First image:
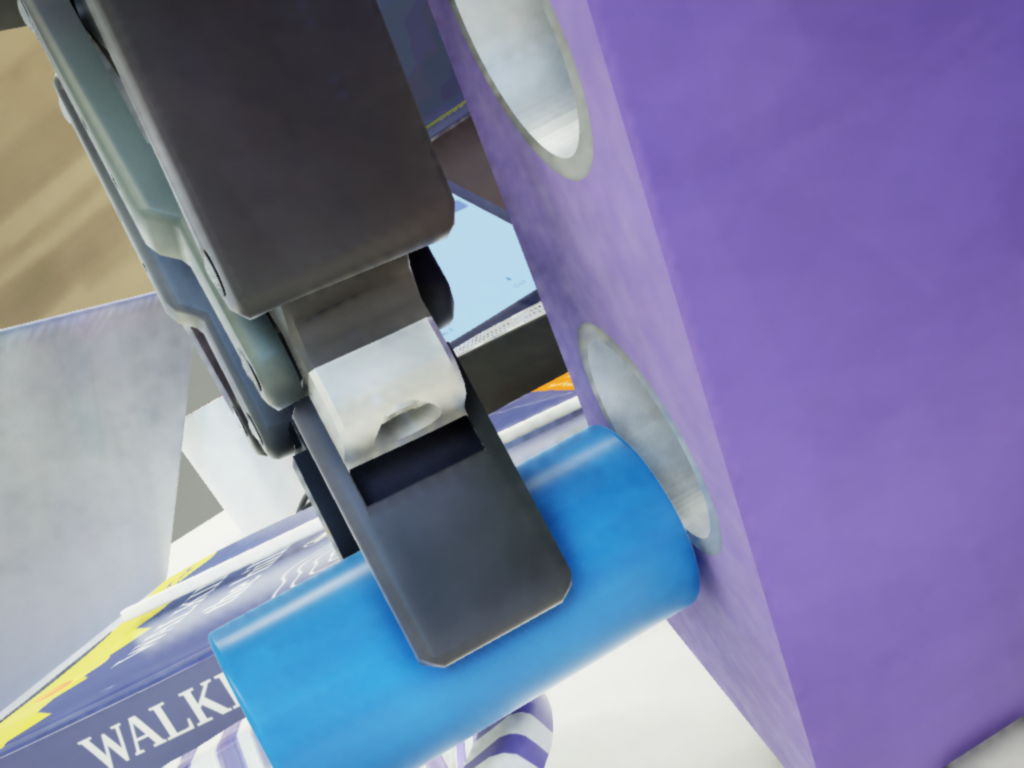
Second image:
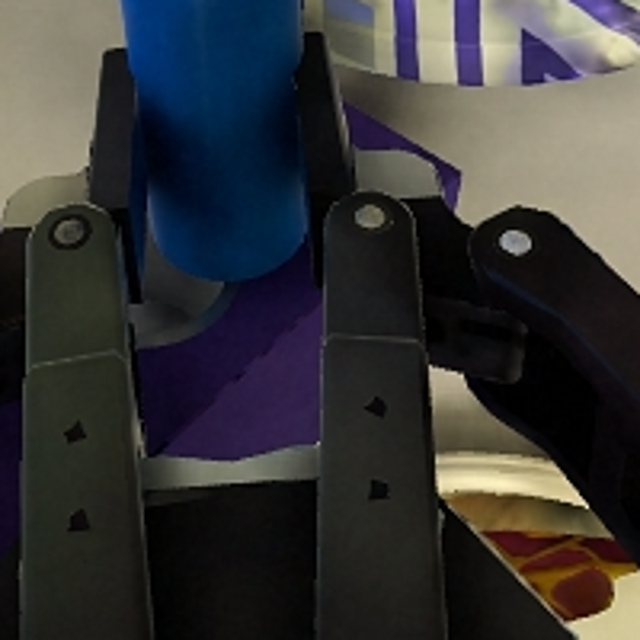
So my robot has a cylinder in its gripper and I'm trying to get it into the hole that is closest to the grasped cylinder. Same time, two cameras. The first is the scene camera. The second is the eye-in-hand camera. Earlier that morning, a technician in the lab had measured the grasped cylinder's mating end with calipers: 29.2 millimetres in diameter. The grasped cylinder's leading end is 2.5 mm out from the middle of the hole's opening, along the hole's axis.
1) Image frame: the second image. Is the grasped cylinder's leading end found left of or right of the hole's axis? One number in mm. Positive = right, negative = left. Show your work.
Leading end at [230, 219], hole at [143, 262]
Gap along the axis ≈ 2.5 mm
Pushed straight in, it lands at [229, 229]
Its miss has a component of 85.0 px right
Scale that way ≈ 5.5 px/mm
Offset = 85.0 / 5.5 = 15.5 mm
So: +15.5

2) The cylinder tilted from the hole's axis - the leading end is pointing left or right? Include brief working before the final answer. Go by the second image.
Leading end at [230, 219]
30 mm back along its center line: [218, 92]
If it were straight, that would be at [238, 91]
The difference has a component of 20.2 px left
At about 5.84 px/mm, that's 20.2 / 5.84 = 3.5 mm
Its back end leans asin(3.5 / 30) = 7° that way, so its leading end points right
So: Right

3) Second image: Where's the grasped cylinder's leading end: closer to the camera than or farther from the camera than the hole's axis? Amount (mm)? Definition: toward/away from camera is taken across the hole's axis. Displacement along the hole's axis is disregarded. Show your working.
The second image: leading end at [230, 219], hole at [143, 262]
The first image: leading end at [641, 512], hole at [646, 439]
Let g be the gap along the axis, d the offset away from the second image's camera, and s the offset to the right in the second image
s ≈ 15.4 mm
In the second image it looks 7.3 mm out along the axis: 0.67 g + 0.74 d - 0.04 s = 7.3
In the first image it looks 5.8 mm out along the axis: 0.98 g + 0.22 s = 5.8
Solving: g = 2.5 mm, d = 8.5 mm
So: Farther, 8.5 mm

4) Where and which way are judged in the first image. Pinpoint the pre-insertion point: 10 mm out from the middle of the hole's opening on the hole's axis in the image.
[581, 476]

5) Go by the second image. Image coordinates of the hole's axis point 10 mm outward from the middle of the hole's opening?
[143, 221]

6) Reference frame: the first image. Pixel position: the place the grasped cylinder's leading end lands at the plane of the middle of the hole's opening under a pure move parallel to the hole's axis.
[656, 503]

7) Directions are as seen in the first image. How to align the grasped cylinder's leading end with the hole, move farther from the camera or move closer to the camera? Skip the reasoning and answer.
Closer

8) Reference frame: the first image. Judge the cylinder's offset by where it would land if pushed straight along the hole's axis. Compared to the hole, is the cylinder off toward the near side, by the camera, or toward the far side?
Toward the far side, 15.5 mm.
